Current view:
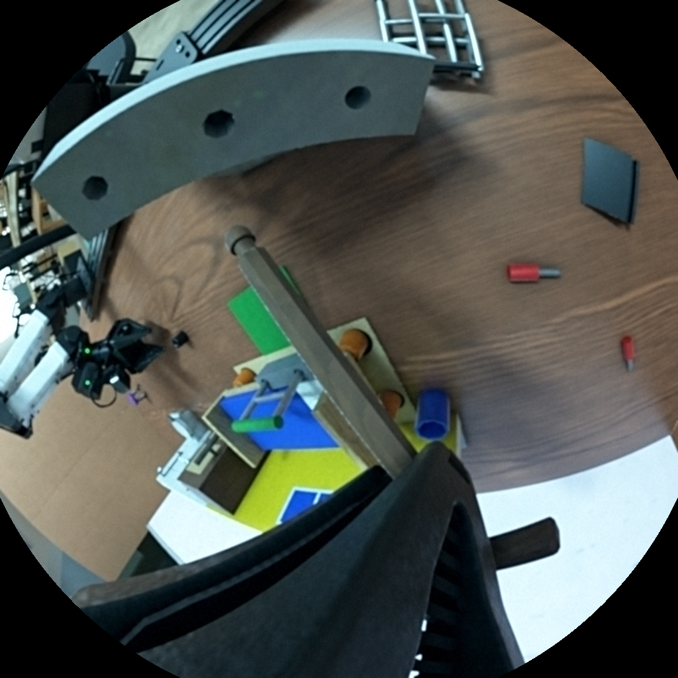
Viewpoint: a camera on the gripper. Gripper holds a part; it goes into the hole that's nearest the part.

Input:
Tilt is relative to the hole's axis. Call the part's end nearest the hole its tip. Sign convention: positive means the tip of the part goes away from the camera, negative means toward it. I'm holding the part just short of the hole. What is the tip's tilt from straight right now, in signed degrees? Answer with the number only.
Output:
-2

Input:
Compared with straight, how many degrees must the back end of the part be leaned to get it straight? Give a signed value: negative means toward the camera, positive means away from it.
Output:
-2°

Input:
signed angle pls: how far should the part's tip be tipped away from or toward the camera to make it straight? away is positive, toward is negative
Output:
+2°

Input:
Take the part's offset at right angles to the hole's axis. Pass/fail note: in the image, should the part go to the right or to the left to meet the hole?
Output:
To the right

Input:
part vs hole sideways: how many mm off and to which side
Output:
1.9 mm, left

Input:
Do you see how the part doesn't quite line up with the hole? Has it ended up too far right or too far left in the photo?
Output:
It's ended up too far left.

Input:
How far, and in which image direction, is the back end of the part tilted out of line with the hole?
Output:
15° to the right

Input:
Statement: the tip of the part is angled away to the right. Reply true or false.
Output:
false

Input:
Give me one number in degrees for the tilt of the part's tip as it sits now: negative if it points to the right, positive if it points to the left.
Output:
+15°

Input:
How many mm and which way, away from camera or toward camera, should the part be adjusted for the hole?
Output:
6.6 mm toward the camera.

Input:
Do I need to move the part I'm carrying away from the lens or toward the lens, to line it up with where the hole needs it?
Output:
I need to move it toward the lens.
